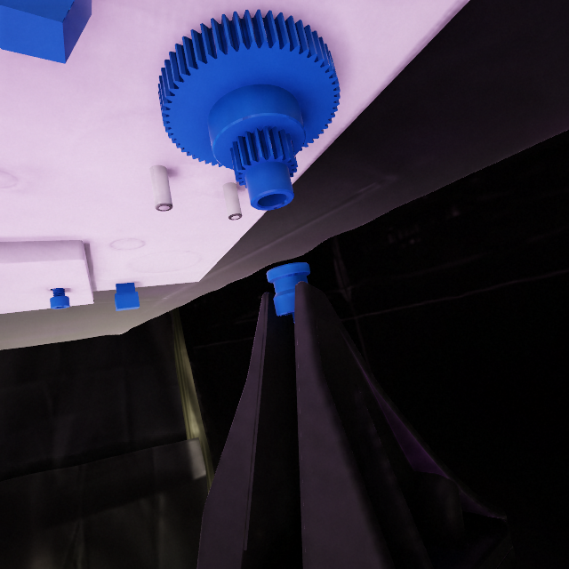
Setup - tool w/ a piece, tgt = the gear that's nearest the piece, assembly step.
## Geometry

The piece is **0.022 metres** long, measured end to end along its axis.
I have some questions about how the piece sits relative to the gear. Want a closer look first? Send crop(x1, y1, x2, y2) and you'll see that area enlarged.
crop(180, 140, 370, 330)
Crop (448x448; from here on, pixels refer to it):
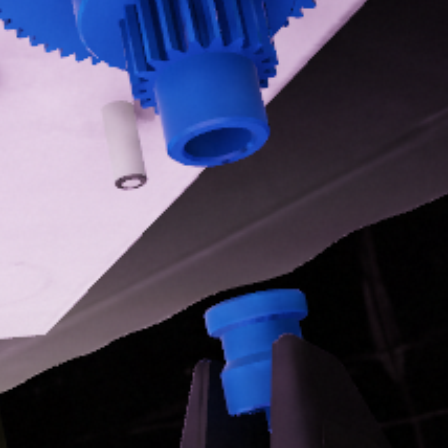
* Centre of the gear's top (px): (219, 145)
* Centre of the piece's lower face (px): (254, 302)
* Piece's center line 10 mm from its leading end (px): (268, 371)
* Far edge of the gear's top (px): (223, 165)
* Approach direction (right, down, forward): [-0.20, -0.97, 0.16]
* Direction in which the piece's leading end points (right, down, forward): [-0.21, -0.97, 0.14]
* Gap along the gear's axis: 23 mm
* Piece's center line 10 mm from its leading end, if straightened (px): (268, 371)
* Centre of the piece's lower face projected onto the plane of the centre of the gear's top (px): (221, 149)
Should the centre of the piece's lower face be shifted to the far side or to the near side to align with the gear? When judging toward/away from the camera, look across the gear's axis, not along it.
Near side
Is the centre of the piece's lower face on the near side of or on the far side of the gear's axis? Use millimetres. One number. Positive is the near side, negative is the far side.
-2
